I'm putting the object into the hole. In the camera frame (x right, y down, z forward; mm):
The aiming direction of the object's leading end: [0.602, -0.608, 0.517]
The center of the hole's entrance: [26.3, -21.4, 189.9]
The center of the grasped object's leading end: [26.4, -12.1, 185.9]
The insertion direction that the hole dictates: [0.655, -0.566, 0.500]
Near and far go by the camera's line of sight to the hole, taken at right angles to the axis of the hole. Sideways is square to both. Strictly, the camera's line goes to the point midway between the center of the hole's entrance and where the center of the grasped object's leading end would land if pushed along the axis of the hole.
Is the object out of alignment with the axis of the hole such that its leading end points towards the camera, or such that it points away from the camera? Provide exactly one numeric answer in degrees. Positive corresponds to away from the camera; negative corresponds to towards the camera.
1
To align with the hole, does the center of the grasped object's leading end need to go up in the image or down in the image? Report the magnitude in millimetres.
up, 7.1 mm
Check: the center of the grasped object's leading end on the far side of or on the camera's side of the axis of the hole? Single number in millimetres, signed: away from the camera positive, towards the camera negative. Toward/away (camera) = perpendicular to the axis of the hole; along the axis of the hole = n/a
-0.2
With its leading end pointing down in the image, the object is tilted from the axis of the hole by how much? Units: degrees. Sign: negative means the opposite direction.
-4
